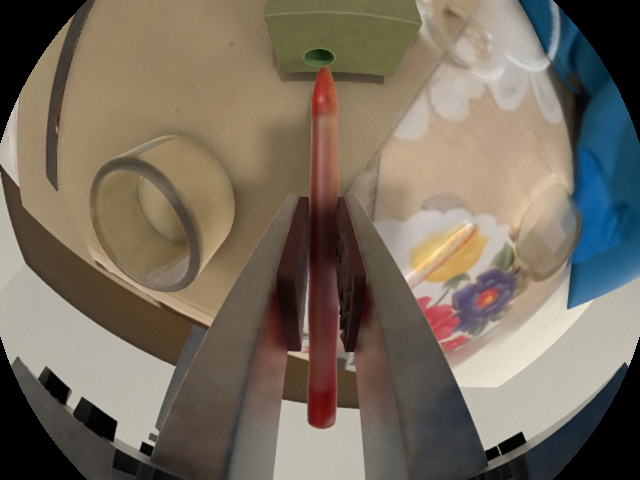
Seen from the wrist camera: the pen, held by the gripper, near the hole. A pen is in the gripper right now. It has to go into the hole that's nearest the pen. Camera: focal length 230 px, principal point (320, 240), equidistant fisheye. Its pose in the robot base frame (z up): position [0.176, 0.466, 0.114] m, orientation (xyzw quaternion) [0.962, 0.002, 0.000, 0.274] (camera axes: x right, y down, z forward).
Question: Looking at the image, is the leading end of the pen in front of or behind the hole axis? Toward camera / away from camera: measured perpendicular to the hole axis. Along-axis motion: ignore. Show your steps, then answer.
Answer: Leading end at (324, 68), hole at (319, 57)
Gap along the axis ≈ 8.0 mm
Pushed straight in, it lands at (324, 55)
Its miss has a component of 2.2 px toward the viewer
Scale that way ≈ 1.28 px/mm
Offset = 2.2 / 1.28 = 1.7 mm
So: in front

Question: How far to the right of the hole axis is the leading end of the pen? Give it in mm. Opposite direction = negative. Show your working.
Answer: Leading end at (324, 68), hole at (319, 57)
Gap along the axis ≈ 8.0 mm
Pushed straight in, it lands at (324, 55)
Its miss has a component of 5.4 px to the right
Scale that way ≈ 2.26 px/mm
Offset = 5.4 / 2.26 = 2.4 mm
So: 2.4

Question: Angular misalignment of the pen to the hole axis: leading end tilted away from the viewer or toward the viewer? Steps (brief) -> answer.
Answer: If it were straight, the pen would be seen about 54° from end-on
It's seen about 46° from end-on
Its tail end leans 54 - 46 = 8° toward the viewer, so its leading end points away from the viewer
So: away

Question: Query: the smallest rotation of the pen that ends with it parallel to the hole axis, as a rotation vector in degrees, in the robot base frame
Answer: [8, 0, 0]

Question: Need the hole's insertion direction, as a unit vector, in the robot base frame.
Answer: [0.00, 0.90, -0.43]

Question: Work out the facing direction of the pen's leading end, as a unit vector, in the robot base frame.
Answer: [0.00, 0.84, -0.55]

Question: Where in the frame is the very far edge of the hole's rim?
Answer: (319, 65)

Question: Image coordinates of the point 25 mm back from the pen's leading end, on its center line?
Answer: (324, 113)

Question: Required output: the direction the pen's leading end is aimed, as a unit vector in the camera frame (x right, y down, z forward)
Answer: [0.01, -1.00, 0.02]

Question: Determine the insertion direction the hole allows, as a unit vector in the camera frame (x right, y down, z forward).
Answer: [0.00, -0.99, -0.11]
